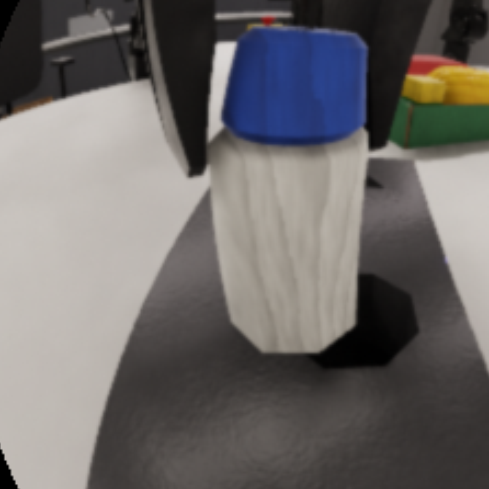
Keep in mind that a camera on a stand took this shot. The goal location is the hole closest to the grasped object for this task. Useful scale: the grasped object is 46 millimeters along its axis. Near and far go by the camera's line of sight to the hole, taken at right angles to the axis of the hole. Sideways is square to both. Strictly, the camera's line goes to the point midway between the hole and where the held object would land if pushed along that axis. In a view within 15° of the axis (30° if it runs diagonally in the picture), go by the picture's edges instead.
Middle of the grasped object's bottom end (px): (295, 312)
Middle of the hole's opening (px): (350, 315)
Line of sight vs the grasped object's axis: 48.4°
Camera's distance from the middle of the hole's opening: 8.3 cm
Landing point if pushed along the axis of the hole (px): (301, 345)
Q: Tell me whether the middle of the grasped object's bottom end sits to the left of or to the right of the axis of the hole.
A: Left
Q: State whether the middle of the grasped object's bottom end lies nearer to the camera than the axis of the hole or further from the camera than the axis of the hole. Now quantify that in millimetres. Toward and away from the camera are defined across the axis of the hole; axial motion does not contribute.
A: Nearer, 6.9 mm
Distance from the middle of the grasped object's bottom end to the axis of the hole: 13.0 mm
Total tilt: 3.1°
